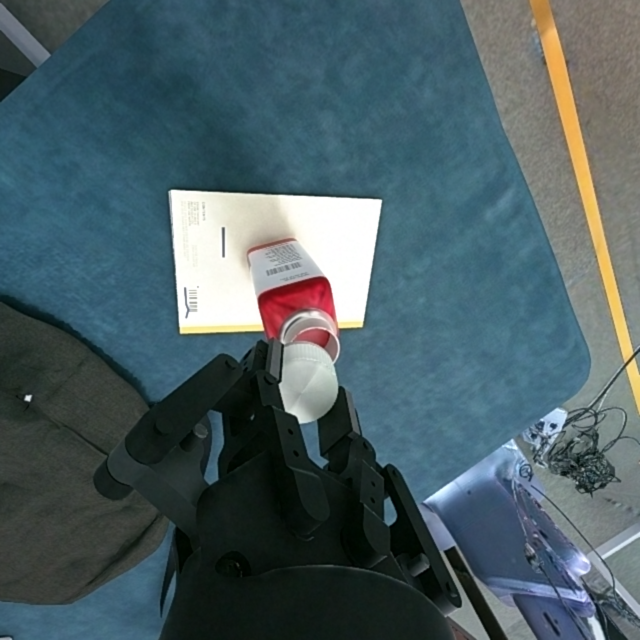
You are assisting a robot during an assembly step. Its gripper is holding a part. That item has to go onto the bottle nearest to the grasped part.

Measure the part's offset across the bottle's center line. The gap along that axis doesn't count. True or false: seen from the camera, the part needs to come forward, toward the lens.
False

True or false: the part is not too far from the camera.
True

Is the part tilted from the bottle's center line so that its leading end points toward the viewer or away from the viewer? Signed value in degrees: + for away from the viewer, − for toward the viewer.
5.0

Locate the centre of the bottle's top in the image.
(313, 351)

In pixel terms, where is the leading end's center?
(298, 373)

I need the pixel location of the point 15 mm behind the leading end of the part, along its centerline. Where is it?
(301, 387)

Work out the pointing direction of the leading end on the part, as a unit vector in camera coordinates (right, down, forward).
[-0.13, -0.37, 0.92]

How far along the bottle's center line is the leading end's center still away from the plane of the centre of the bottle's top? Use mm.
25 mm

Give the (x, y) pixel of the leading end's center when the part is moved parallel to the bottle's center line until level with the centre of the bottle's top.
(291, 352)

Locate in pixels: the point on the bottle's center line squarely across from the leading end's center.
(322, 372)

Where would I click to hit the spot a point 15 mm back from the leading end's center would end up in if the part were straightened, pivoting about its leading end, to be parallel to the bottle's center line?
(303, 388)

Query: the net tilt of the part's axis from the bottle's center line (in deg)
6.5 degrees
